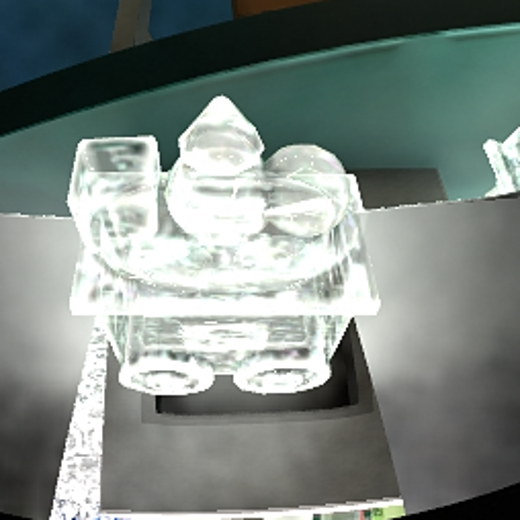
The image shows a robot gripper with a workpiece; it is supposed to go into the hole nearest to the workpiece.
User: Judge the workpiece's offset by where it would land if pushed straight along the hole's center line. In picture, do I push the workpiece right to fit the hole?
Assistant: Yes
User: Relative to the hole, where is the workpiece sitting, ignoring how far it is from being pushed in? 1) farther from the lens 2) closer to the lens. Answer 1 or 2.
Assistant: 1
